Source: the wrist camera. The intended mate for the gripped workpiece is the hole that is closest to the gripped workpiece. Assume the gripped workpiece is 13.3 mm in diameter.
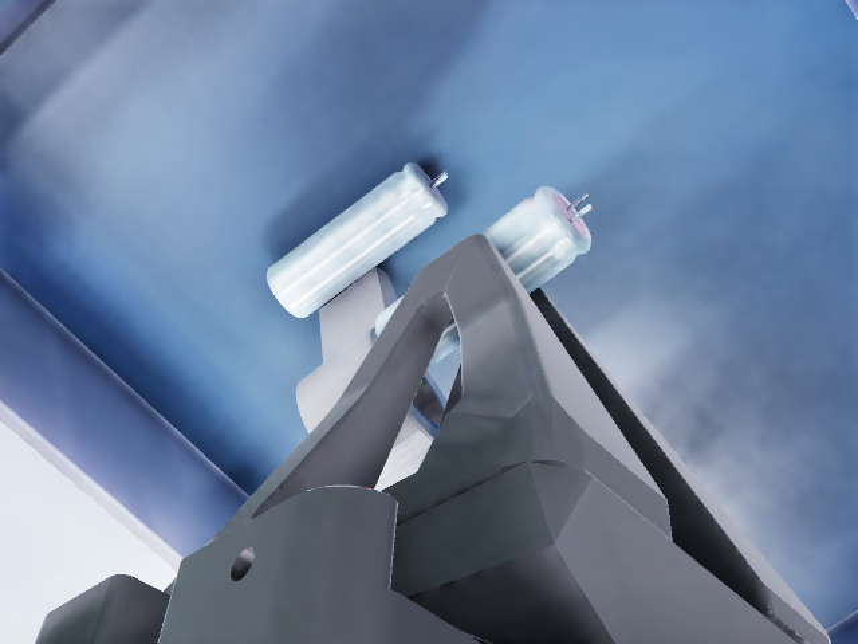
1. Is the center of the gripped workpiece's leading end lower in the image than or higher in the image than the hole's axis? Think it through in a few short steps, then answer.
Leading end at (398, 345), hole at (418, 389)
Gap along the axis ≈ 1.7 mm
Pushed straight in, it lands at (390, 350)
Its miss has a component of 47.4 px up in the image
Scale that way ≈ 5.35 px/mm
Offset = 47.4 / 5.35 = 8.9 mm
Answer: Higher

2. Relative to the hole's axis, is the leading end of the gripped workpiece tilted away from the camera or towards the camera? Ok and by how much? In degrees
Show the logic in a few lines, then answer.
If it were straight, the gripped workpiece would be seen about 76° from end-on
It's seen about 65° from end-on
Its tail end leans 76 - 65 = 11° towards the camera, so its leading end points away from the camera
Answer: Away, 11°

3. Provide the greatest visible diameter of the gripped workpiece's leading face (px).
73 px

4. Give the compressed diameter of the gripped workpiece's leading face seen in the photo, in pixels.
31 px

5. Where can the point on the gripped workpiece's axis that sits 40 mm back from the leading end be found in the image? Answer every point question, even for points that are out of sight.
(567, 216)

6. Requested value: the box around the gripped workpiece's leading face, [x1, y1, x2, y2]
[372, 315, 422, 375]

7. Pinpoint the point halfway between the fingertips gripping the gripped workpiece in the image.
(482, 281)

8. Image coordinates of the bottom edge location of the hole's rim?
(445, 425)

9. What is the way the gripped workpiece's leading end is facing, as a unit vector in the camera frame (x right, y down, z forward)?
[-0.73, 0.56, 0.39]

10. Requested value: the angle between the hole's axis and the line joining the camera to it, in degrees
75°

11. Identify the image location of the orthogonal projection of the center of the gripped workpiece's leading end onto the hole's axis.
(425, 384)

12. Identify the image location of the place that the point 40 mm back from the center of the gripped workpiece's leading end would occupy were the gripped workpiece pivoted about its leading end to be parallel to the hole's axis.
(573, 215)
